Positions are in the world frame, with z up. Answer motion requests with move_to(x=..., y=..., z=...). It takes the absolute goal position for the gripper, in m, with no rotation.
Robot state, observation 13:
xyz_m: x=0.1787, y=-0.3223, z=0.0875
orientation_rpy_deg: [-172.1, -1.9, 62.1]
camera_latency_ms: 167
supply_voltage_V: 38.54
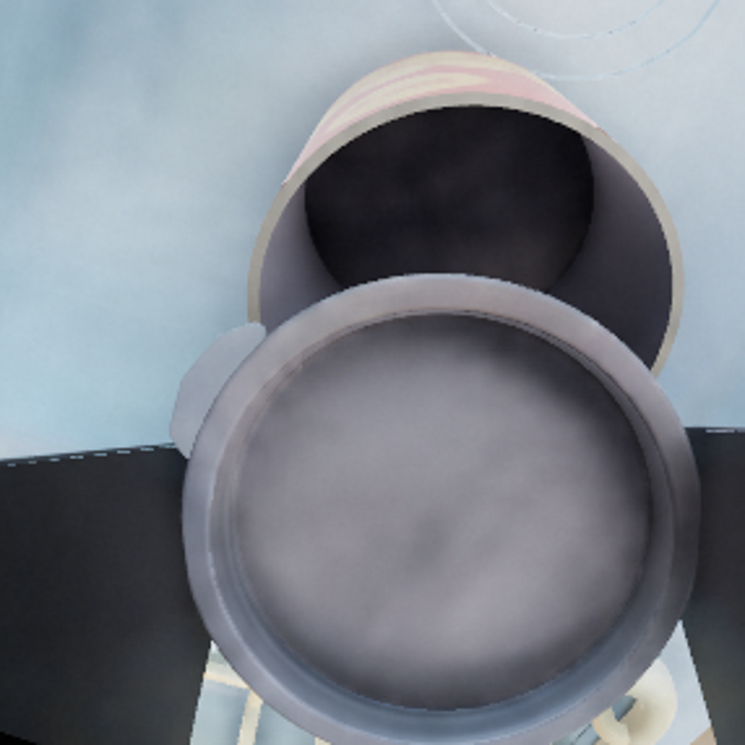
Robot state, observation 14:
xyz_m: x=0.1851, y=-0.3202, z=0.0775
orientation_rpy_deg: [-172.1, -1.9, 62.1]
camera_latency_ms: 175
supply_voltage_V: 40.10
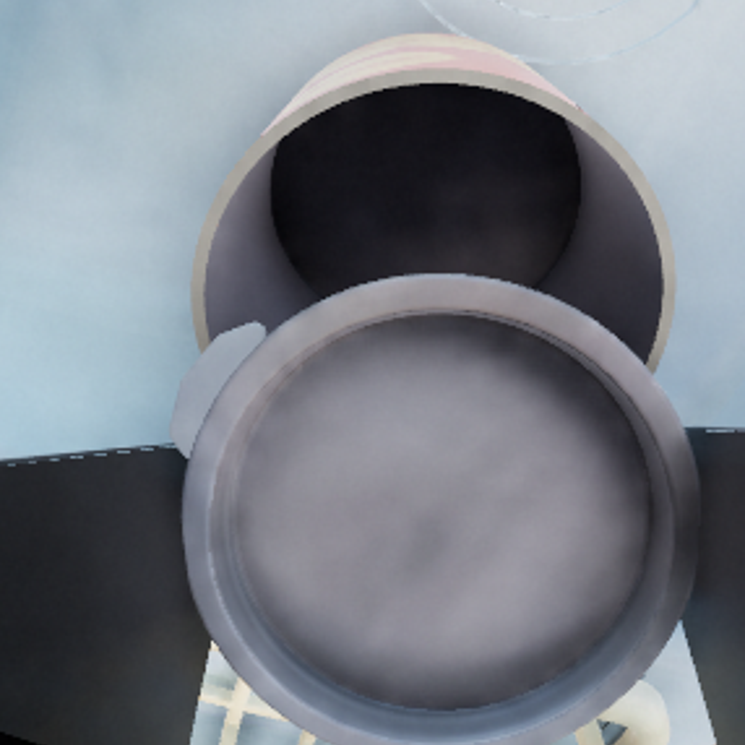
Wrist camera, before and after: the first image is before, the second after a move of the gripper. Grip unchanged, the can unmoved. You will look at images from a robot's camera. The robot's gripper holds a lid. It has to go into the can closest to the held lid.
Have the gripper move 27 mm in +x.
move_to(x=0.2121, y=-0.3202, z=0.0775)
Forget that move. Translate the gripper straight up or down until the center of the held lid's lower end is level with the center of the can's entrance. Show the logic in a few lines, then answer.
Now at x=0.1851, y=-0.3202, z=0.0775
Move by x=0.0000, y=0.0000, z=-0.0121
x: 0.1851 + 0.0000 = 0.1851
y: -0.3202 + 0.0000 = -0.3202
z: 0.0775 - 0.0121 = 0.0654
Final answer: move_to(x=0.1851, y=-0.3202, z=0.0654)
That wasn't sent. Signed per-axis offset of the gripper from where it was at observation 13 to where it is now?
x=0.0064, y=0.0021, z=-0.0100
